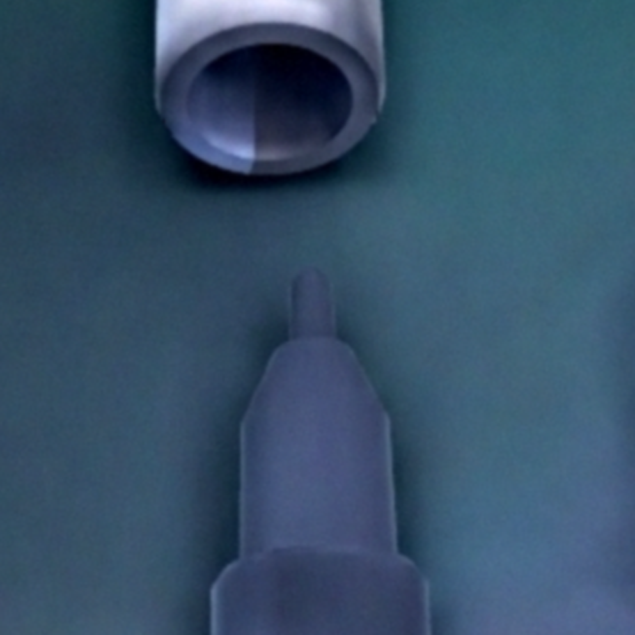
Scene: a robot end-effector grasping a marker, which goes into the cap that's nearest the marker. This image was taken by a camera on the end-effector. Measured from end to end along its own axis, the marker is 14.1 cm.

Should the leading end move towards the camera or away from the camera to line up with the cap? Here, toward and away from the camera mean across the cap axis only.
Towards

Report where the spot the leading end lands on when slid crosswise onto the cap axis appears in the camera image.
(271, 250)

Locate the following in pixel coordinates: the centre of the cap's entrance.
(269, 106)

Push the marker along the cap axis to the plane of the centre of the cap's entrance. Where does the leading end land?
(307, 125)

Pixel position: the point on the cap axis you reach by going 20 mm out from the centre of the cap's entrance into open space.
(272, 383)

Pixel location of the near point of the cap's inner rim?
(267, 43)

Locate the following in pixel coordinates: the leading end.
(310, 266)

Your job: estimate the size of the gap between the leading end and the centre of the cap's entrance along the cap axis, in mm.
10.6 mm

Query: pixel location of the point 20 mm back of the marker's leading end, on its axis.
(318, 551)

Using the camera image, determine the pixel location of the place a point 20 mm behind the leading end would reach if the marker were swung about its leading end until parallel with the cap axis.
(315, 552)
